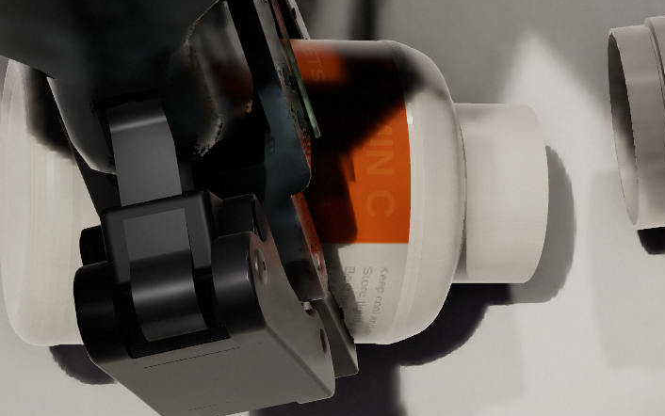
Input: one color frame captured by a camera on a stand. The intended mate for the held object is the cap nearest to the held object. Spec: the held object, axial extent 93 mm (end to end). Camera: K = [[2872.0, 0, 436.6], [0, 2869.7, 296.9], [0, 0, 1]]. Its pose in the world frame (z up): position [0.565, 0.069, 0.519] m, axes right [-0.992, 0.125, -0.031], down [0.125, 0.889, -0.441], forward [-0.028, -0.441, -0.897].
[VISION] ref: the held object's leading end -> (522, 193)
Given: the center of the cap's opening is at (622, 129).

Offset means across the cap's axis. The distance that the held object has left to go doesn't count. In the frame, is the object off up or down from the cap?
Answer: down

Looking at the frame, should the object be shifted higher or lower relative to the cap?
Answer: Higher

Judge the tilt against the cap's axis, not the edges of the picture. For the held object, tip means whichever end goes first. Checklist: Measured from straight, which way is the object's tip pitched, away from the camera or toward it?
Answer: The tip is pitched 13° away from the camera.

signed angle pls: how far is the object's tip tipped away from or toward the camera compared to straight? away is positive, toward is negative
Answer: +13°

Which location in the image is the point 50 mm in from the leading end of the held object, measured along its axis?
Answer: (254, 191)

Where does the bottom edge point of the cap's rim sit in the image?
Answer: (634, 226)

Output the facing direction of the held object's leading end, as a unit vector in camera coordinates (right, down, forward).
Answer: [0.97, 0.00, 0.25]

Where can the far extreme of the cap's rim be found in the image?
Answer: (613, 131)

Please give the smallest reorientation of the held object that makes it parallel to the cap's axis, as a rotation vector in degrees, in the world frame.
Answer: [0, 15, 0]

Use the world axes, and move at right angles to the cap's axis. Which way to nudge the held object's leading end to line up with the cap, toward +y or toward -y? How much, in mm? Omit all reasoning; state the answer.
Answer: -y, 8.2 mm

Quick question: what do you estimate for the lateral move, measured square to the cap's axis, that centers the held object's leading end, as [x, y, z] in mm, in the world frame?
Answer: [0.0, -8.2, 4.6]

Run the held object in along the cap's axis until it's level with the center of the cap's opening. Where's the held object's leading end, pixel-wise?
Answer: (629, 180)

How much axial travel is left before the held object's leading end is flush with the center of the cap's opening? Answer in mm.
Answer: 19.7 mm

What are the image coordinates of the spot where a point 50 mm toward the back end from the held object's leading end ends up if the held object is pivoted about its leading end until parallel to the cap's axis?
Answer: (251, 227)

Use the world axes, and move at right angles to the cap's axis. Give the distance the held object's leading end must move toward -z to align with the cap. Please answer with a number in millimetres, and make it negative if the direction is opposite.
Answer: -4.6
